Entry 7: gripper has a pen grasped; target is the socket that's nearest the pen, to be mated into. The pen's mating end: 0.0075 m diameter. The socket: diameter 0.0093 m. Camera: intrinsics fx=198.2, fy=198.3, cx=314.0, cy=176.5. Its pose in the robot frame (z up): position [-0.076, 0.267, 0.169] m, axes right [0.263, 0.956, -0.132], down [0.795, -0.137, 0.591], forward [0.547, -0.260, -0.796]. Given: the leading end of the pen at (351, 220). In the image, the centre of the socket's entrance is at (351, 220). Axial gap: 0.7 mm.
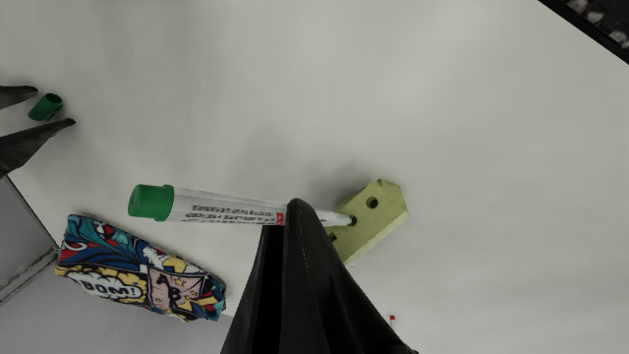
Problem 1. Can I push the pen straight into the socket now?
Not yet. Tilt the pen's rear end 4° toward the top of the picture and 6° nearer to the camera, pivoting on its leading end. Then slide it straight in.
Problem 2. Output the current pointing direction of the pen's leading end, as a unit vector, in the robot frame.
[0.75, 0.33, -0.57]
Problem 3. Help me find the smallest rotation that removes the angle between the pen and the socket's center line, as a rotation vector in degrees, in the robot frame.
[-4, -2, -6]
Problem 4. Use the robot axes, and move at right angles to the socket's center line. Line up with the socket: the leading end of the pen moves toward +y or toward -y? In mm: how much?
0 mm
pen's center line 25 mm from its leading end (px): (335, 219)
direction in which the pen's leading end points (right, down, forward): [0.59, 0.22, 0.78]
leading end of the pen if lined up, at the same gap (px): (351, 220)
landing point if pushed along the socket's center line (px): (351, 220)
